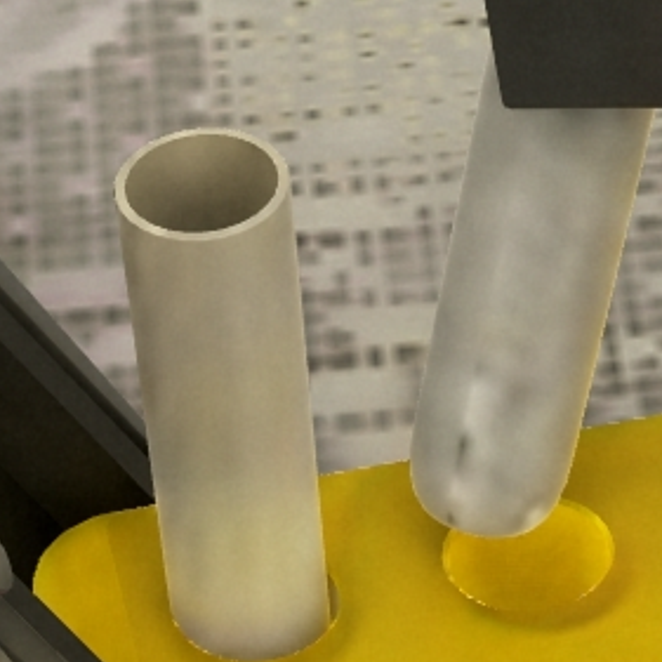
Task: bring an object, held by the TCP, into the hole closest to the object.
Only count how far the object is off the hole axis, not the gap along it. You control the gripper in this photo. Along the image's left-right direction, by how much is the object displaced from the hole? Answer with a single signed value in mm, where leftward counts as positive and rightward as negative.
+4.6 mm

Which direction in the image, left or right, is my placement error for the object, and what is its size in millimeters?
Left, 4.6 mm

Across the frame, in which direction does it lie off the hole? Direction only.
left

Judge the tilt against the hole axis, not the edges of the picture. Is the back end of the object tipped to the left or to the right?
right

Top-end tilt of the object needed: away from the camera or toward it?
The top end needs tilting 11° toward the camera.

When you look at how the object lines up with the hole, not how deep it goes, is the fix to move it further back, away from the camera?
No

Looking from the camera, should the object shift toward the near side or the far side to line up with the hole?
Near side

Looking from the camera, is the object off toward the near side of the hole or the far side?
Far side
